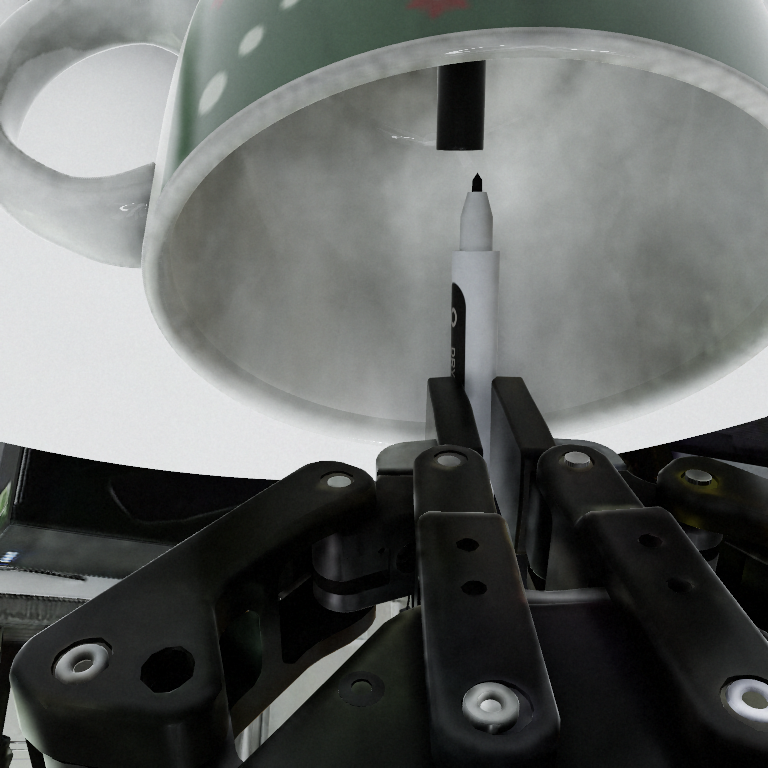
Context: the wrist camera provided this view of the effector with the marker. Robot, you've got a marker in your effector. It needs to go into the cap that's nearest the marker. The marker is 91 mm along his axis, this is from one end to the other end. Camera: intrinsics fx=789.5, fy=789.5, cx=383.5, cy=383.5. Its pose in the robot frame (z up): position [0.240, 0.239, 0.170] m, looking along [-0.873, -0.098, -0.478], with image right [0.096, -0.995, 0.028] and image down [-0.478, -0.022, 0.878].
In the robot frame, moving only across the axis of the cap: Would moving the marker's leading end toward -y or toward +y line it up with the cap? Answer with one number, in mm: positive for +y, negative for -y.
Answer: 2.4

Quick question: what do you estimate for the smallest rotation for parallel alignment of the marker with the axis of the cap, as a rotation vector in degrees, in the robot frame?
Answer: [0, -5, 0]

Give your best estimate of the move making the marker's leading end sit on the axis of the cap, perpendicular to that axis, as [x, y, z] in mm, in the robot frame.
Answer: [-5.8, 2.4, -5.4]

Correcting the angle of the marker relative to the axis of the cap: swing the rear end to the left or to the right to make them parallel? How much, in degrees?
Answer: Left, 1 deg

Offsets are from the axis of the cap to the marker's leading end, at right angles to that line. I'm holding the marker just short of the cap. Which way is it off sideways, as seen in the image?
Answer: Right.

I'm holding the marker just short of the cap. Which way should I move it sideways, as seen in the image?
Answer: Left.
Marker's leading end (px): (477, 172)
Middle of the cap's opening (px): (459, 150)
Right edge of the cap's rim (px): (477, 150)
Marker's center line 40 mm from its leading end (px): (473, 363)
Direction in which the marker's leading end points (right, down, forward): [0.00, -0.98, -0.19]
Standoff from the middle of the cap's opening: 4.5 mm
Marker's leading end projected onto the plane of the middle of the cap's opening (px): (478, 149)
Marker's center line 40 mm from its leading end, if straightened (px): (471, 360)
